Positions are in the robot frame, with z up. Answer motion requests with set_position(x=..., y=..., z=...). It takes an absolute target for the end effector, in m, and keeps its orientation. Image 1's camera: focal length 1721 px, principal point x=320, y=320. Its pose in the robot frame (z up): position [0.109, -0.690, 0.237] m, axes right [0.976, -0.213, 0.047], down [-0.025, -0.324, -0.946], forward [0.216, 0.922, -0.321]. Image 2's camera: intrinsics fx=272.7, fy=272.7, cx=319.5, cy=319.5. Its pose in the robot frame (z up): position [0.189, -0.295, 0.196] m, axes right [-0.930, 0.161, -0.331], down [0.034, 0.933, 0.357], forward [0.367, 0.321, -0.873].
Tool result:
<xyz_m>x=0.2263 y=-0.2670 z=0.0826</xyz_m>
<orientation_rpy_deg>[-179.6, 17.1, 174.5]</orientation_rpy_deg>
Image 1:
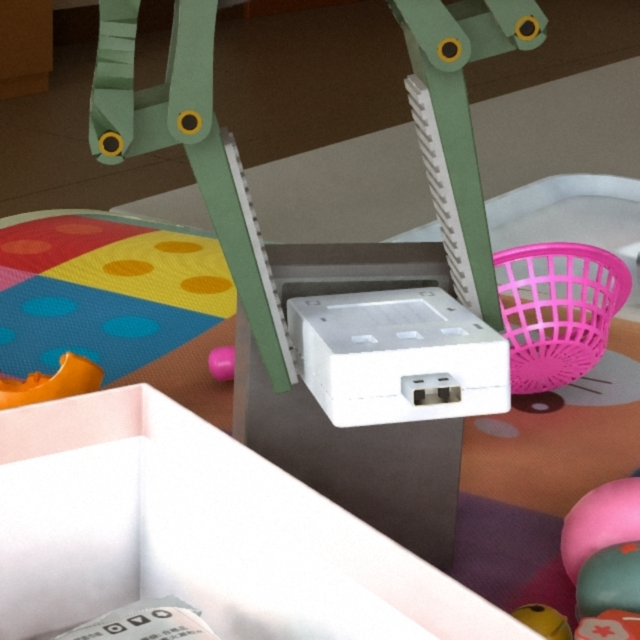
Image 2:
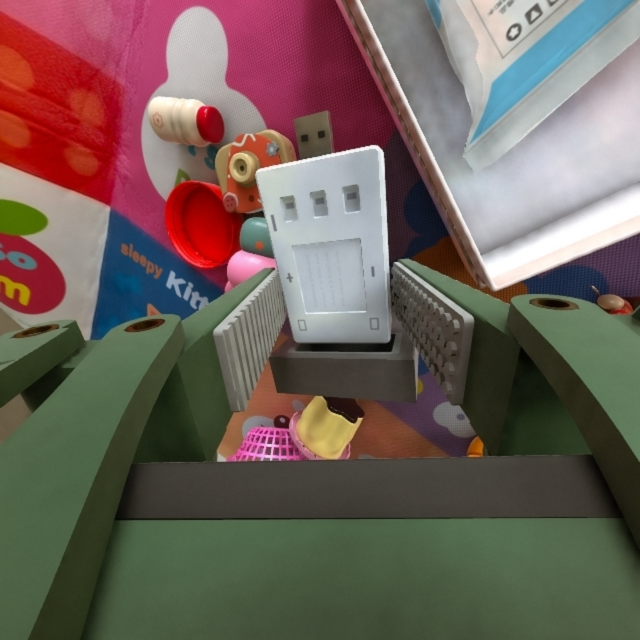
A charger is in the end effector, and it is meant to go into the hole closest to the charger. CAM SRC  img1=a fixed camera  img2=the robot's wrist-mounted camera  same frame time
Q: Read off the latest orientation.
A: [-179.6, 17.1, 174.5]
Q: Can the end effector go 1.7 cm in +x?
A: set_position(x=0.2433, y=-0.2670, z=0.0826)
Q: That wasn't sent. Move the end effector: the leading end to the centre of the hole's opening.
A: set_position(x=0.2257, y=-0.2631, z=0.0842)
